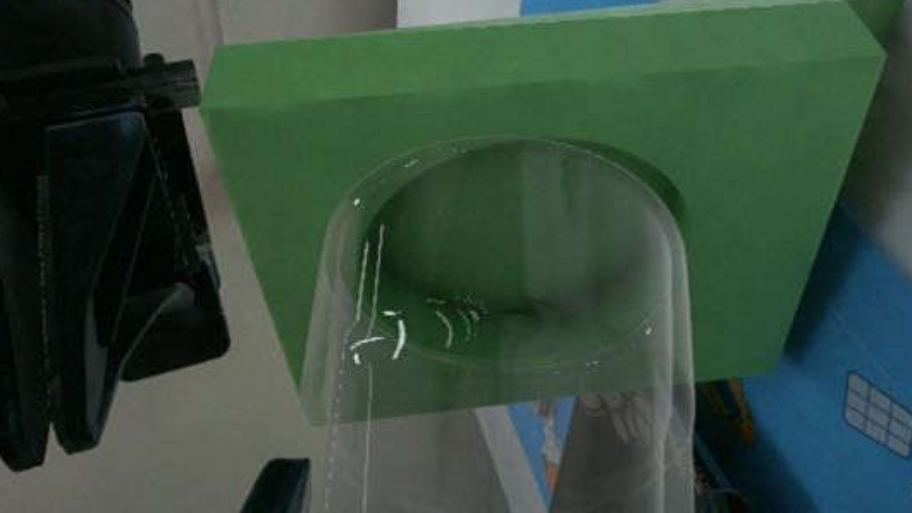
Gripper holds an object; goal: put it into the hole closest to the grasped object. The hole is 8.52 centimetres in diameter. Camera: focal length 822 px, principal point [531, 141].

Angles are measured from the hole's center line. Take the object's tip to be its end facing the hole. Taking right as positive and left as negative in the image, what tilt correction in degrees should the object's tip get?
-8°
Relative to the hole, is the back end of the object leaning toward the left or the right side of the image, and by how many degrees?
Toward the left side, 8 degrees
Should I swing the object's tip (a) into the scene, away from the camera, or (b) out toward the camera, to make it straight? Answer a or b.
b
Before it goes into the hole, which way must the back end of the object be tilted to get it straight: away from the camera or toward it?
The back end must be tilted 2° away from the camera.
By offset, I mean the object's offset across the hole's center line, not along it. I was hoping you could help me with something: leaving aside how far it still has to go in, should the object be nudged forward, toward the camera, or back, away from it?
back
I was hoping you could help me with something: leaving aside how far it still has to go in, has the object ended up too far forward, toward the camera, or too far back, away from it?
forward
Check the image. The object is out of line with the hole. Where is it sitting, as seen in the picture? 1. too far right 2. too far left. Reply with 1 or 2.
2
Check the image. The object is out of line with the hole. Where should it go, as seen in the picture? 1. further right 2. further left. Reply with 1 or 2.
1
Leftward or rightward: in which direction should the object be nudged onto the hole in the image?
Rightward
